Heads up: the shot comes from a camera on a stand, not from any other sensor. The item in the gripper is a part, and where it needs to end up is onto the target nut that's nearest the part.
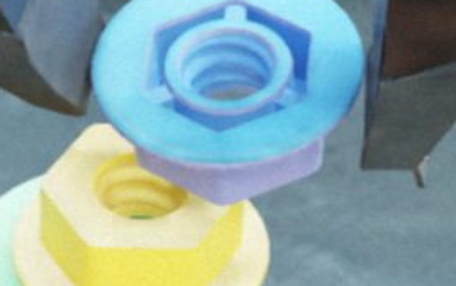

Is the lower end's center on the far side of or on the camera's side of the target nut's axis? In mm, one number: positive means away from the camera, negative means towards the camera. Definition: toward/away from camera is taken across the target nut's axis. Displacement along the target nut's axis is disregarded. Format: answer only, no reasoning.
1
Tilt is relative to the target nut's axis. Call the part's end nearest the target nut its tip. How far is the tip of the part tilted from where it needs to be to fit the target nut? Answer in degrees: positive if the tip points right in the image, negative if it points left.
+5°
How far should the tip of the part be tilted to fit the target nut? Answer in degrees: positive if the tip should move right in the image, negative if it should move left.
-5°
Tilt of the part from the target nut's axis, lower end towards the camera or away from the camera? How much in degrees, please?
5° away
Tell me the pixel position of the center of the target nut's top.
(142, 183)
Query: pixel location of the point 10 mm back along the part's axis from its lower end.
(228, 75)
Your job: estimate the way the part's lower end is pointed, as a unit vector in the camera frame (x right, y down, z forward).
[0.06, 0.68, 0.73]
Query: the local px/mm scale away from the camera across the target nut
5.2
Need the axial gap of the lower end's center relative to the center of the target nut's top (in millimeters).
9
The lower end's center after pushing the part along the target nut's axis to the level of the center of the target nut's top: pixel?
(229, 180)
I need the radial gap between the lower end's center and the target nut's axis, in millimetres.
12
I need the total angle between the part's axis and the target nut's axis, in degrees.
7
